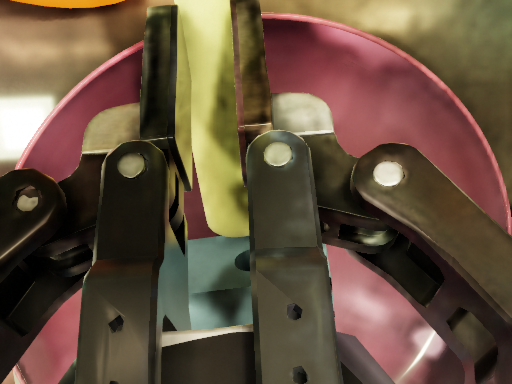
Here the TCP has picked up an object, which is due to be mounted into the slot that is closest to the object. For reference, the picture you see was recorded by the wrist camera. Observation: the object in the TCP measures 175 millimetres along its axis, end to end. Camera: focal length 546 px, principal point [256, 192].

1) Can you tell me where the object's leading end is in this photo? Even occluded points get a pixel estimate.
[240, 234]
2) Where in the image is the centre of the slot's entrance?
[267, 257]
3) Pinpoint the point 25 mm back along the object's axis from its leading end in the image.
[231, 177]
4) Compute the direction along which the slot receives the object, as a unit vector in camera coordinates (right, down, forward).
[0.15, 0.67, 0.73]
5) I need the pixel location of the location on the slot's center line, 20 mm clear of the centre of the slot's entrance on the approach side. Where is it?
[257, 218]
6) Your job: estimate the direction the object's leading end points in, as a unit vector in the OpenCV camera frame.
[0.09, 0.73, 0.68]
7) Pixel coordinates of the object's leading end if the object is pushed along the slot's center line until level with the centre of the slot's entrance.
[242, 239]
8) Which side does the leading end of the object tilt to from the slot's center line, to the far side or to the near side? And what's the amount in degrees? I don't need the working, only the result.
3° to the near side
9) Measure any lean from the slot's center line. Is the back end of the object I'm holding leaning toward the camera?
No.
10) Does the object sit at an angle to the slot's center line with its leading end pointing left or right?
left
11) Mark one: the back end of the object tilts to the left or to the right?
right
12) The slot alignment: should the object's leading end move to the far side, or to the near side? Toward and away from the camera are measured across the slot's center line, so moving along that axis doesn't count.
near side
